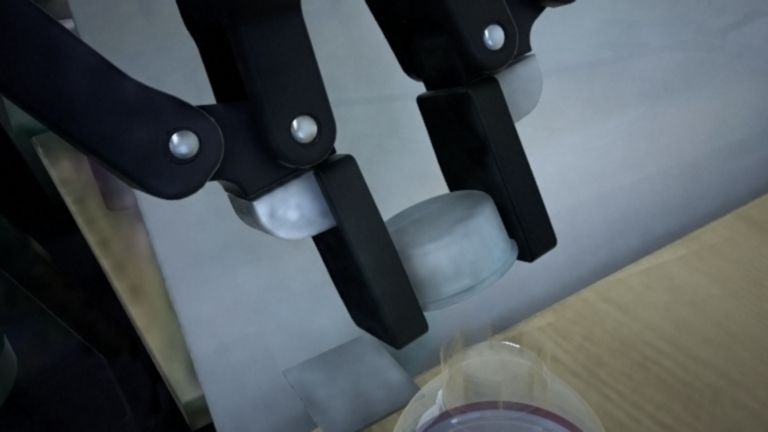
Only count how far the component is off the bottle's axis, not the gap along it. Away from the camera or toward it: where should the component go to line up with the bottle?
Away from it
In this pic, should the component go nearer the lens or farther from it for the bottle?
Farther
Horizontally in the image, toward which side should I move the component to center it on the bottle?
The right.
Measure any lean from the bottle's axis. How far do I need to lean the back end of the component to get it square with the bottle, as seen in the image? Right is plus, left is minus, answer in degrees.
17°
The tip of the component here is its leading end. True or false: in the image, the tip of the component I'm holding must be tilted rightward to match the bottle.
False
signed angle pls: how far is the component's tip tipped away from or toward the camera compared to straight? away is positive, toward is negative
-13°
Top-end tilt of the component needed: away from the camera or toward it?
The top end needs tilting 13° toward the camera.
